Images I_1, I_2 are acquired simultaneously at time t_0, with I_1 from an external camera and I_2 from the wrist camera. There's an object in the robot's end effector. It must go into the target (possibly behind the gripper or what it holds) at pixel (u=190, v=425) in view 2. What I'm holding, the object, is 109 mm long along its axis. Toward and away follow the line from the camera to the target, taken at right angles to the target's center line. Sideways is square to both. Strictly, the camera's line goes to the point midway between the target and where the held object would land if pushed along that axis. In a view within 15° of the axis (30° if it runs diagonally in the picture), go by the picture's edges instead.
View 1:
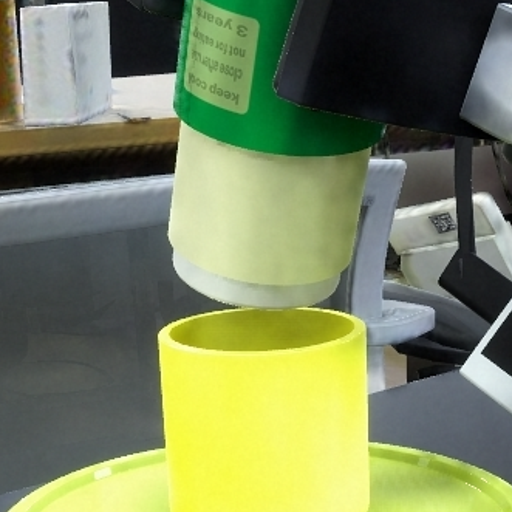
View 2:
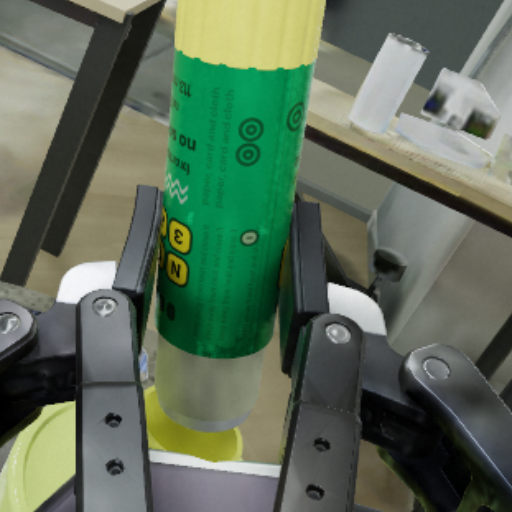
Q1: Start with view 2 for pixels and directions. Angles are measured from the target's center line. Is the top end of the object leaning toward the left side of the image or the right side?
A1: Left side

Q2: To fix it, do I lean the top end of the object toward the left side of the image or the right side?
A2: Right side

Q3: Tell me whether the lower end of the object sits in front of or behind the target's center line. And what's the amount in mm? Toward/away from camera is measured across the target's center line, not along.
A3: Behind, 0.6 mm
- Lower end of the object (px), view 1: (255, 272)
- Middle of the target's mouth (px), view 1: (261, 329)
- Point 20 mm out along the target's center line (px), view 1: (256, 195)
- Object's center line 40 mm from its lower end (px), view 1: (294, 8)
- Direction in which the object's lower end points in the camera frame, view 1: [-0.09, 0.86, 0.50]
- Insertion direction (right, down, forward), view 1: [0.06, 0.97, 0.24]
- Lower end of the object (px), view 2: (204, 401)
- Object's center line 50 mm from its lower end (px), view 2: (223, 232)
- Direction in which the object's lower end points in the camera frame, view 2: [-0.06, 0.90, 0.43]
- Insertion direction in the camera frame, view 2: [-0.37, 0.82, 0.43]
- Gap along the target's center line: 8.7 mm
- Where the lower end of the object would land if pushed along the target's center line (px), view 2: (191, 424)
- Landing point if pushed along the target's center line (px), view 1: (257, 329)

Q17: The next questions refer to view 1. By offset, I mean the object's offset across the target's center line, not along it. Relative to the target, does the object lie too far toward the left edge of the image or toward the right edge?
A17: It lies too far toward the left edge.

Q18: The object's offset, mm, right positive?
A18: -0.6 mm
